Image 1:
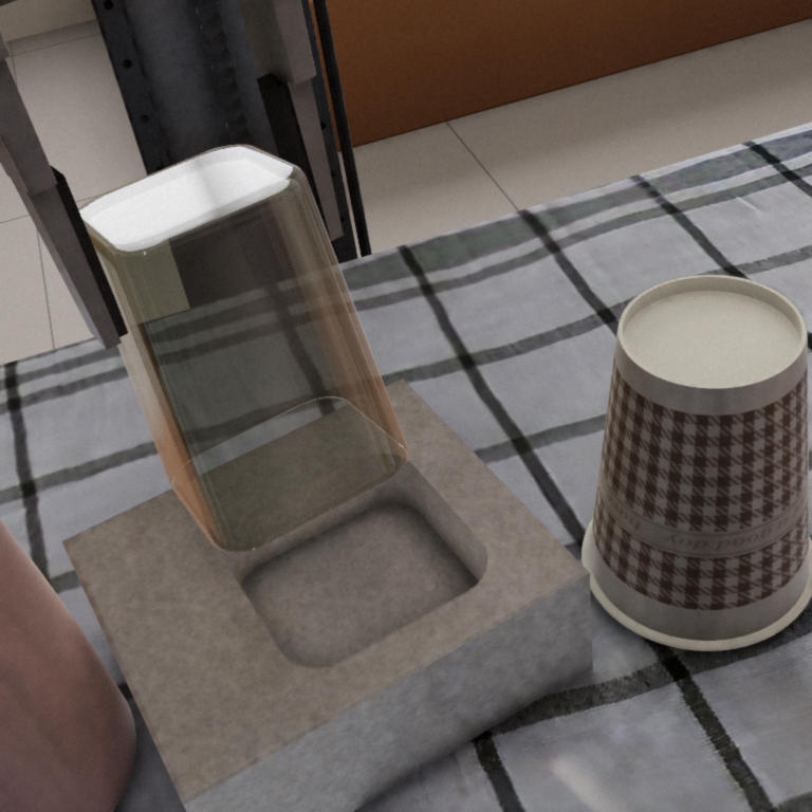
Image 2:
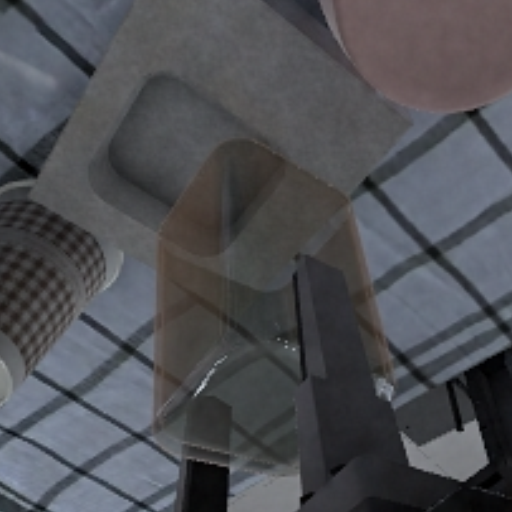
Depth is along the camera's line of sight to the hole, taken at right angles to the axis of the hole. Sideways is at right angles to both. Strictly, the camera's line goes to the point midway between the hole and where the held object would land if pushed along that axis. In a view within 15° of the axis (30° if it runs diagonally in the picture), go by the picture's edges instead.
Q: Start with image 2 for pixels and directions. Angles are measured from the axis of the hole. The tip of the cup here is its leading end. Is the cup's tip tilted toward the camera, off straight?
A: Yes.

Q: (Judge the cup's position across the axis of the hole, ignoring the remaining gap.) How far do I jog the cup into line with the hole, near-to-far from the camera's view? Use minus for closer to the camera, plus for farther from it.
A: -4.9 mm

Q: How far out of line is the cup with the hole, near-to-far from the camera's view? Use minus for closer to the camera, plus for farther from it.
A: +4.9 mm

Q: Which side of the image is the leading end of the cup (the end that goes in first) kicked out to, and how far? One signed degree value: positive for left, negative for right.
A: 12.1°

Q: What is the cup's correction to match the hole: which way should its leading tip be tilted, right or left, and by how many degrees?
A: Right, 12.1 degrees

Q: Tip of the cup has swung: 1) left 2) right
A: 1

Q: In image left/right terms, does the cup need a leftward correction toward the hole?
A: Yes

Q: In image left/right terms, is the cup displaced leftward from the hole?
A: No
